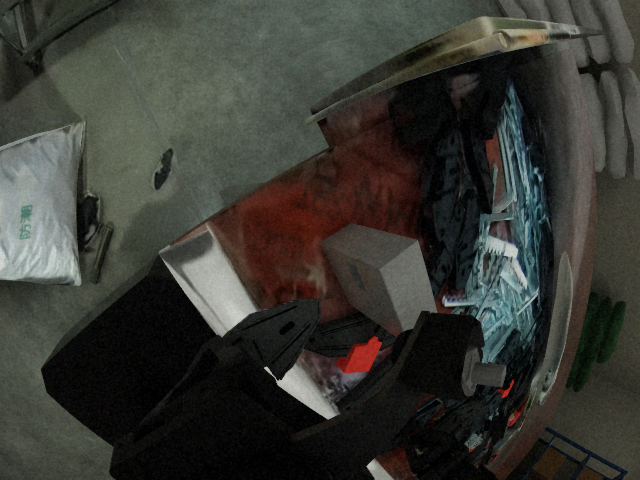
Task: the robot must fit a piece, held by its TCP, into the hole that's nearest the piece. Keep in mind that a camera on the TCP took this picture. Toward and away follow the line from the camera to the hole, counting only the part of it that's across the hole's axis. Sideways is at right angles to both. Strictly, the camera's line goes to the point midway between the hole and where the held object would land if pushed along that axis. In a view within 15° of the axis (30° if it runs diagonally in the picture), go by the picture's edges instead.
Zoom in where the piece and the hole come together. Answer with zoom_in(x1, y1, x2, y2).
zoom_in(190, 180, 390, 380)
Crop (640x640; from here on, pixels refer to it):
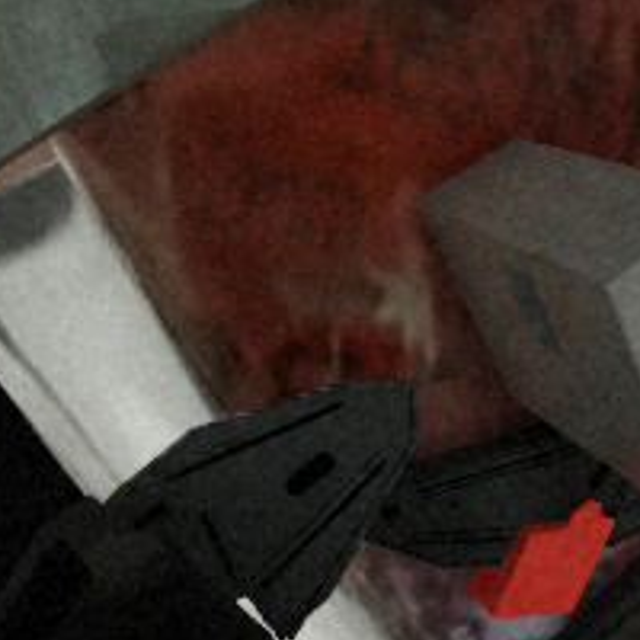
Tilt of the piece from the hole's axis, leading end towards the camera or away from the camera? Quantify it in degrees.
Away, 8°
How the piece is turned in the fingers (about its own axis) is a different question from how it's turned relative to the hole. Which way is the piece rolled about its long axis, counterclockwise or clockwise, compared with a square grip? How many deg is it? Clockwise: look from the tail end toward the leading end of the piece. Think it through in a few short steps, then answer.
Across its leading end, its midline runs from x=400, y=377 to x=414, y=394
Square in the fingers, that would run from x=402, y=377 to x=413, y=394
So it's rolled about 20° counterclockwise
=> Counterclockwise, 20°
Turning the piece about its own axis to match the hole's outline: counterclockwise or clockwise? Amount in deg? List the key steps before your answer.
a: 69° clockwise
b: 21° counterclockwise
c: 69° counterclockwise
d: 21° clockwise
Across its leading end, its midline runs from x=400, y=377 to x=414, y=394
Matched to the hole, that would run from x=402, y=377 to x=412, y=394
So it's rolled about 21° counterclockwise
=> d
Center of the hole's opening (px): x=532, y=309
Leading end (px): x=407, y=386
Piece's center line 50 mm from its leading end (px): x=230, y=540
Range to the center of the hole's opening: 19.8 cm
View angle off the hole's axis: 72°
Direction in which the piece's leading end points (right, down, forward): [0.71, -0.57, 0.42]
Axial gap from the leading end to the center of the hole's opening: 31.5 mm
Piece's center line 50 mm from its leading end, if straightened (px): x=212, y=515
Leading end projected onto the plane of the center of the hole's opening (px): x=522, y=306
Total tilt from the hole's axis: 10°
